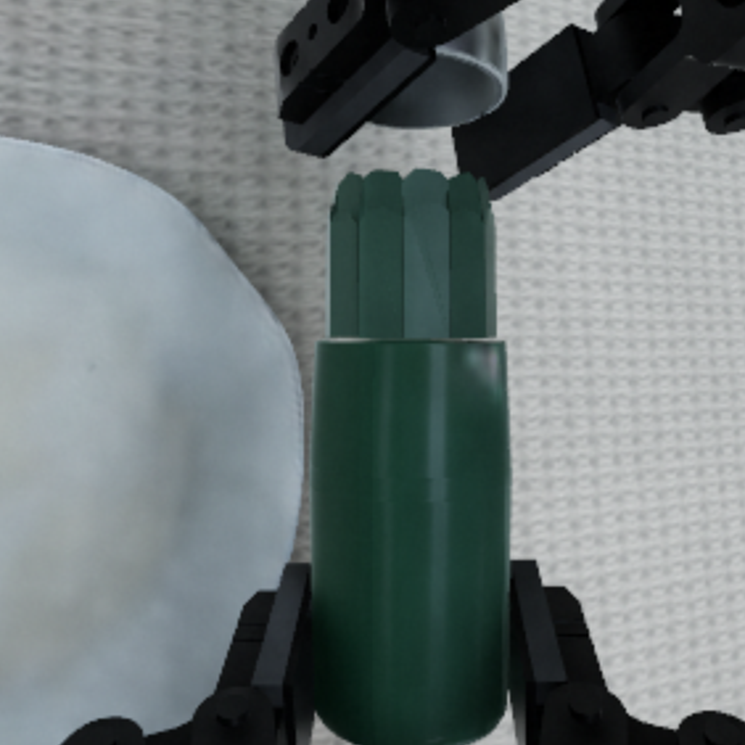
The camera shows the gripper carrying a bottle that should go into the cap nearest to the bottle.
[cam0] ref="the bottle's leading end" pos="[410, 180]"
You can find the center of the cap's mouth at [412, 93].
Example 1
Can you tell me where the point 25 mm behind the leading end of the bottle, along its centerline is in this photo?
[410, 307]
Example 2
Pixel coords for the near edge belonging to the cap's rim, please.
[412, 53]
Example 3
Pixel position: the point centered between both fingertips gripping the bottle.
[411, 619]
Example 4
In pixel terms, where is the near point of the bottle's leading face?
[410, 166]
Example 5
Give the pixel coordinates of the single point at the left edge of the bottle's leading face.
[333, 180]
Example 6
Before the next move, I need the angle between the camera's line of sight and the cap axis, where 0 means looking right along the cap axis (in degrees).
65
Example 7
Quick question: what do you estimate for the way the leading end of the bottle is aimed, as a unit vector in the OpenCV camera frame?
[0.00, -1.00, 0.08]
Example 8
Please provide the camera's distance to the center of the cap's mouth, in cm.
18.0 cm
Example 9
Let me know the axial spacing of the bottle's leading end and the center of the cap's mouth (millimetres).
19
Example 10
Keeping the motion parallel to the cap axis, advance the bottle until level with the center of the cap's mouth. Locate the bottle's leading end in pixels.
[411, 89]
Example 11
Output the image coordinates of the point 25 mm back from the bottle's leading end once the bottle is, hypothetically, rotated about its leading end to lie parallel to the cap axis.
[409, 305]
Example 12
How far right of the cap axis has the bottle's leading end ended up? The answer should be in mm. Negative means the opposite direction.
0
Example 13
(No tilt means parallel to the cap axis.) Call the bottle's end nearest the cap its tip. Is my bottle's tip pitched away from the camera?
No.
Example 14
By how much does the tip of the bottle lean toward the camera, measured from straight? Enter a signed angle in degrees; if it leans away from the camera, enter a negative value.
10°
